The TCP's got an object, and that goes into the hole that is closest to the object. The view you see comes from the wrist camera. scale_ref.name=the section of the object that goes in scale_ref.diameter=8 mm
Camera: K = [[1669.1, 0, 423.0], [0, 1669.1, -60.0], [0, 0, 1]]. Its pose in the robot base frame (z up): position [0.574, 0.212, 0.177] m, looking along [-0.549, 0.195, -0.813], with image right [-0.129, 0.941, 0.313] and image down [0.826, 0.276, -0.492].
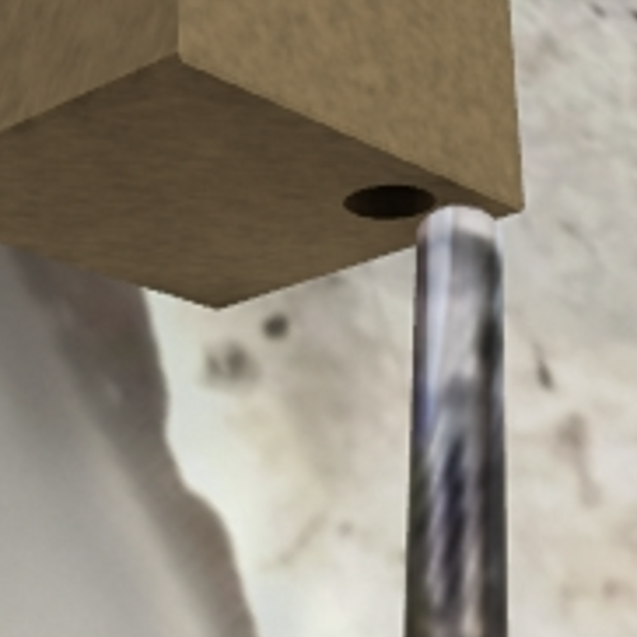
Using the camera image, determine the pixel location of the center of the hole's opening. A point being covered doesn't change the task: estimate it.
[389, 202]

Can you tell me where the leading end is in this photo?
[459, 226]

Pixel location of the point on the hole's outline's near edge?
[388, 184]

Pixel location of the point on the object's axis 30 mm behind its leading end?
[457, 524]

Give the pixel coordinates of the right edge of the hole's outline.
[436, 200]

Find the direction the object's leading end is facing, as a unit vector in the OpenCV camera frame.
[0.02, -0.66, 0.75]

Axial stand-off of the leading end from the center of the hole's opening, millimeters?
3 mm

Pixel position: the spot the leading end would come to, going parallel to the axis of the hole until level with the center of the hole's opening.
[458, 193]

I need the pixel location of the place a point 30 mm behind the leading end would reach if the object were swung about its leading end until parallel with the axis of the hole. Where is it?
[477, 565]

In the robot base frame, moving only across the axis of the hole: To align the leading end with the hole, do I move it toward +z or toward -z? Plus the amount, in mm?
-z, 4 mm

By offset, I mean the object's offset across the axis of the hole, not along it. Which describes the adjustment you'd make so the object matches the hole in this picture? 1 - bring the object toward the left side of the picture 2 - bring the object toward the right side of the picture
1

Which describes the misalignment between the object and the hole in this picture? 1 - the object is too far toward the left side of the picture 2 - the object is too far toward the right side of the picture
2

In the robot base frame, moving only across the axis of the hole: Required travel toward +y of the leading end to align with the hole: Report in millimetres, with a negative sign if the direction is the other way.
-6

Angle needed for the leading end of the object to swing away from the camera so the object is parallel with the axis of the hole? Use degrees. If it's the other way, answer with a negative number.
-18

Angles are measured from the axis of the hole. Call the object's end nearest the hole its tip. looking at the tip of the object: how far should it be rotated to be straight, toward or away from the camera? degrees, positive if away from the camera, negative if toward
-18°

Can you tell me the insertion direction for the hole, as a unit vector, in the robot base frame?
[-0.98, -0.18, 0.00]

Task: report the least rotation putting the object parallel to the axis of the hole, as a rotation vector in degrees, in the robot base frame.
[-3, 16, 9]

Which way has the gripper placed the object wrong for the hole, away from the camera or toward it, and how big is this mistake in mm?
Toward the camera, 2 mm.

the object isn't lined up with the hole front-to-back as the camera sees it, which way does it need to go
back, away from the camera

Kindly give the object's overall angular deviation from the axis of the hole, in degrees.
19°
